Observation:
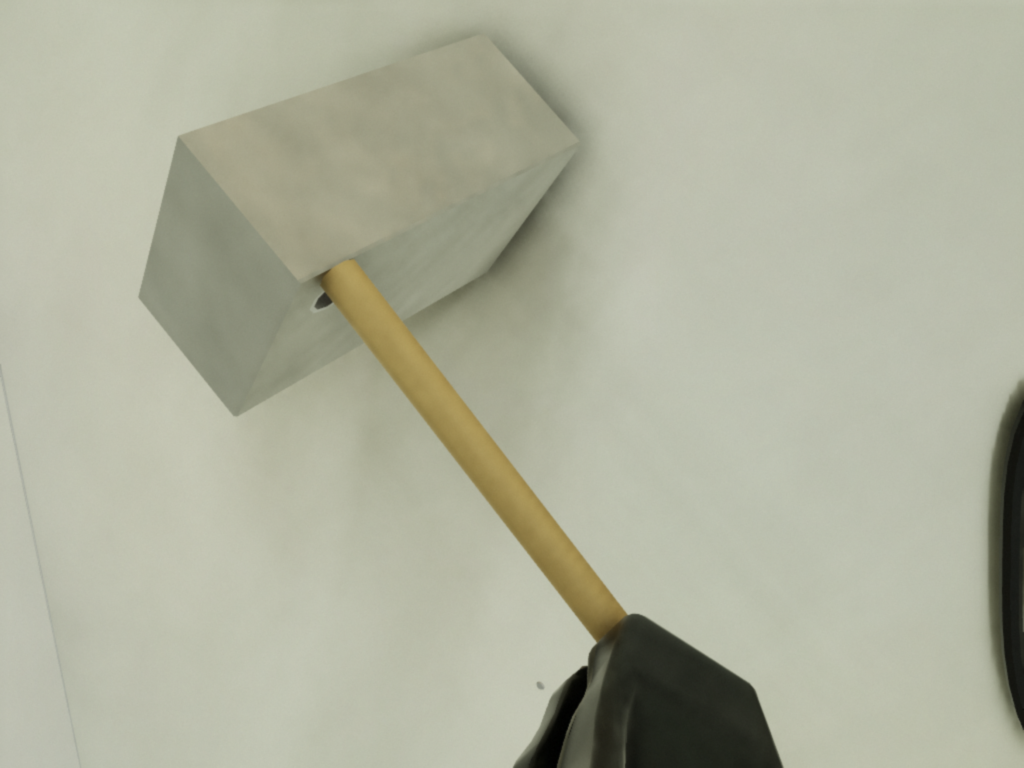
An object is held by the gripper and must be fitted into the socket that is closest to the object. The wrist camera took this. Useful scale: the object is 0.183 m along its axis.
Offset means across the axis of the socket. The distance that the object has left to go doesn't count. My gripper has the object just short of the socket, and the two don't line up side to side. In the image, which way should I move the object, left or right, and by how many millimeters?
Left, 2.5 mm

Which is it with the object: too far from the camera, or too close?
Too close to the camera, 7.8 mm.

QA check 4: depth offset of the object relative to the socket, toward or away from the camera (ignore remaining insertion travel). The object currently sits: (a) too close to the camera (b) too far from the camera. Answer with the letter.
a

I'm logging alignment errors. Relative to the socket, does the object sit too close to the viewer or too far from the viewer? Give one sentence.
It sits too close to the viewer.

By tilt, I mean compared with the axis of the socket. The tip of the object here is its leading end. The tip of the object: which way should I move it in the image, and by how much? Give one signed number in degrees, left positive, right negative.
2.1°

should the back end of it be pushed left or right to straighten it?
right

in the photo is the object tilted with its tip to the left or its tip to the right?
right

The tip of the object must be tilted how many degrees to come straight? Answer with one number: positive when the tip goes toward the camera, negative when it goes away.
+5.4°

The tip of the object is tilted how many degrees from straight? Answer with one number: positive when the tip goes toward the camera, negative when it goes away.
-5.4°

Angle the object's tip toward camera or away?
toward
